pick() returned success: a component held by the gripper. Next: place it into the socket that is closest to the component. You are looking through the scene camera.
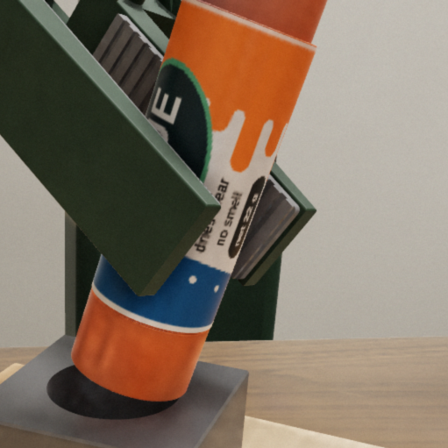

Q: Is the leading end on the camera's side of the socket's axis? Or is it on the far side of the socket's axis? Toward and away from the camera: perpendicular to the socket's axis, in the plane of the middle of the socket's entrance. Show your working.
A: Leading end at (129, 370), socket at (114, 387)
Gap along the axis ≈ 5.5 mm
Pushed straight in, it lands at (128, 392)
Its miss has a component of 4.5 px towards the camera
Scale that way ≈ 1.97 px/mm
Offset = 4.5 / 1.97 = 2.3 mm
Answer: camera's side
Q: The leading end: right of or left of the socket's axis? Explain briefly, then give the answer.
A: Leading end at (129, 370), socket at (114, 387)
Gap along the axis ≈ 5.5 mm
Pushed straight in, it lands at (128, 392)
Its miss has a component of 14.3 px right
Scale that way ≈ 4.4 px/mm
Offset = 14.3 / 4.4 = 3.2 mm
Answer: right
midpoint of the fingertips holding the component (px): (224, 239)
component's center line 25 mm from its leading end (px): (164, 270)
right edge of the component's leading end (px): (186, 386)
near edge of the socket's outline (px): (113, 419)
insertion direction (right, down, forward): [-0.08, 0.91, 0.40]
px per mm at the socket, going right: 4.4
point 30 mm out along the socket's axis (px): (117, 263)
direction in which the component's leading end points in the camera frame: [-0.34, 0.87, 0.35]
